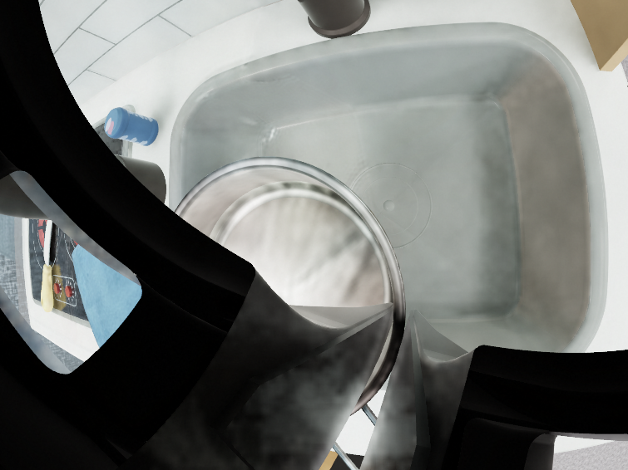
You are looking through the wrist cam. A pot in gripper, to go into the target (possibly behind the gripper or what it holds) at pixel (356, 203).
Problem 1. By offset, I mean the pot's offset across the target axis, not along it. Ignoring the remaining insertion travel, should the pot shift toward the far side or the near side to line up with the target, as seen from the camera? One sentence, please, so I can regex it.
It should shift toward the near side.

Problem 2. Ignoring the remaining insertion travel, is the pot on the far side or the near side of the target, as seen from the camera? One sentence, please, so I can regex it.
It is on the far side.

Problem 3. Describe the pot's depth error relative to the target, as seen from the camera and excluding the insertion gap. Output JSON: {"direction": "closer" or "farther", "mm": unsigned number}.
{"direction": "farther", "mm": 27}

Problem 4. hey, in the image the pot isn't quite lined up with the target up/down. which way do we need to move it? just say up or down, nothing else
up

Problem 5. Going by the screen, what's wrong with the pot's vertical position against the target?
It's low

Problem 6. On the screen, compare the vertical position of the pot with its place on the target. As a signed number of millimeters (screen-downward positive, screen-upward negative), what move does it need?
-34 mm
